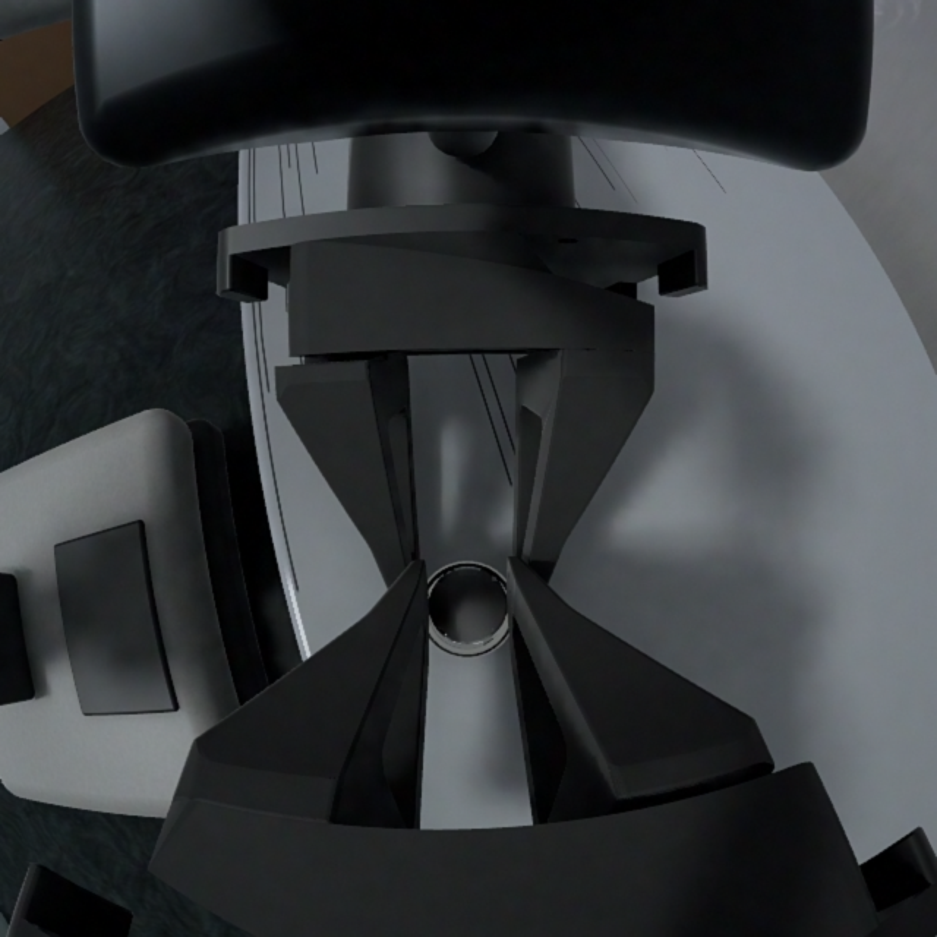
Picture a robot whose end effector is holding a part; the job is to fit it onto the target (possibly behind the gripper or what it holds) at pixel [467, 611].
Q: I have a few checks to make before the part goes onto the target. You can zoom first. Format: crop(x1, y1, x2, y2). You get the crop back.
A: crop(400, 490, 580, 670)
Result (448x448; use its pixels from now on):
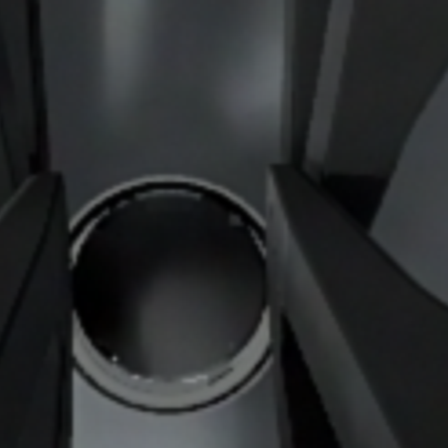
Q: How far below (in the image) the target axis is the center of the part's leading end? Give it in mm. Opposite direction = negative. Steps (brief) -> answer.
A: Leading end at [169, 288], target at [168, 301]
Gap along the axis ≈ 12.7 mm
Pushed straight on, it lands at [168, 281]
Its miss has a component of 19.9 px up in the image
Scale that way ≈ 8.64 px/mm
Offset = 19.9 / 8.64 = 2.3 mm
Answer: -2.3
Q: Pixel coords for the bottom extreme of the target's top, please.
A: [168, 409]
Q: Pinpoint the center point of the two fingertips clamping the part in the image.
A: [167, 216]
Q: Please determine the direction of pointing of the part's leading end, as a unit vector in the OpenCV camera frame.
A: [0.00, 0.43, 0.90]
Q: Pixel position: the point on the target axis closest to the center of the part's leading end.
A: [169, 310]
